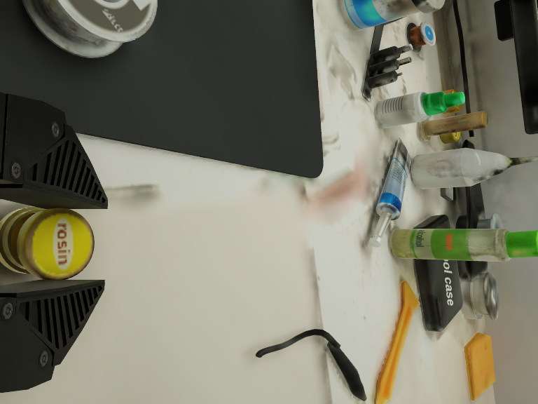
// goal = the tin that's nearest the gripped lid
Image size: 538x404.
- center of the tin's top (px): (40,239)
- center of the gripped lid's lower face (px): (53,244)
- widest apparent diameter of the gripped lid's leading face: 72 px
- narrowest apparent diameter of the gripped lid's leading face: 69 px
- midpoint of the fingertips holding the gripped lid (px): (74,244)
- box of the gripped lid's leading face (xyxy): [16, 208, 86, 279]
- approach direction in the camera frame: [-0.73, 0.08, 0.68]
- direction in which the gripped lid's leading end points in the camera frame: [-0.77, 0.06, 0.63]
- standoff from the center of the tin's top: 13 mm
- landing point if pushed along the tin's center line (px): (40,244)
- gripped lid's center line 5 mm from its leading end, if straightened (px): (58,243)
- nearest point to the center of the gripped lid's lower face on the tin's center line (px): (52,238)

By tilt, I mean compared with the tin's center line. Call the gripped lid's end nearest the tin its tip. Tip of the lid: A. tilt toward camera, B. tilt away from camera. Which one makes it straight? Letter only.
B
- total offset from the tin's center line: 2 mm
